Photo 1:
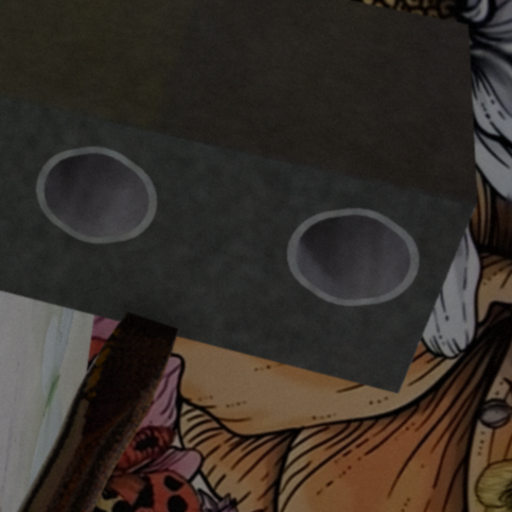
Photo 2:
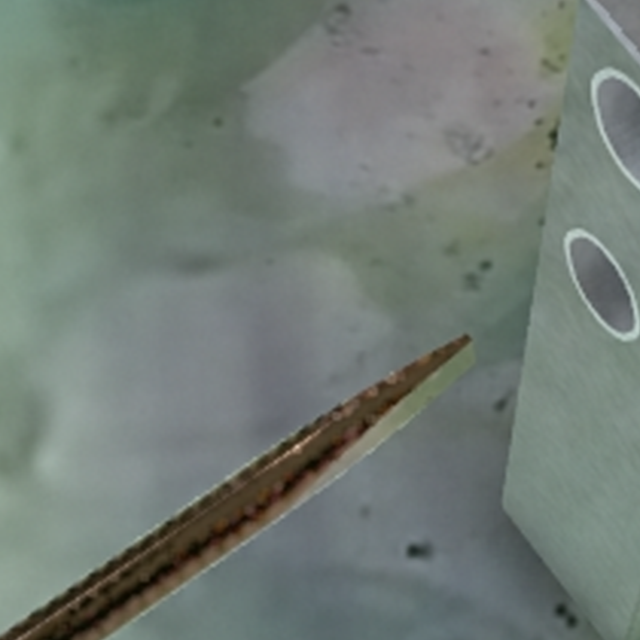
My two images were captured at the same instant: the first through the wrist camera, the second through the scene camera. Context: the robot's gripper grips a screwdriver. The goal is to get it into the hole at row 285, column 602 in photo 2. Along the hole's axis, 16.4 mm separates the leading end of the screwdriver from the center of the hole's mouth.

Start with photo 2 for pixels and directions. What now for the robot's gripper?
Swing the screwdriver's tail end 3° toward the top of the picture and 6° nearer to the camera, pivoting on its leading end. Move the screwdriver 9.1 mm further from the camera. Then push it straight in.

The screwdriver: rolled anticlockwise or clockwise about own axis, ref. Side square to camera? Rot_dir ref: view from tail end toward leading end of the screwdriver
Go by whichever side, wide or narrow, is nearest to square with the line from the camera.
anticlockwise
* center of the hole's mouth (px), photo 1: [95, 196]
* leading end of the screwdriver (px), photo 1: [151, 323]
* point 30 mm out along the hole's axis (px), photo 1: [27, 370]
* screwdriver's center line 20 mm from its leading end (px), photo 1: [82, 457]
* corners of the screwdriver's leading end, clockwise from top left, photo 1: [125, 310], [180, 328], [178, 337], [123, 319]
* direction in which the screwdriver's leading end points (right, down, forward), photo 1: [0.41, -0.54, 0.73]
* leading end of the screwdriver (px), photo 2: [471, 348]
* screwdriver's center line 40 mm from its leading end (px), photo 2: [71, 624]
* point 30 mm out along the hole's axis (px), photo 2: [325, 455]
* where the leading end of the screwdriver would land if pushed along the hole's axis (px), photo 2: [625, 254]
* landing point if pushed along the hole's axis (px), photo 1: [178, 232]
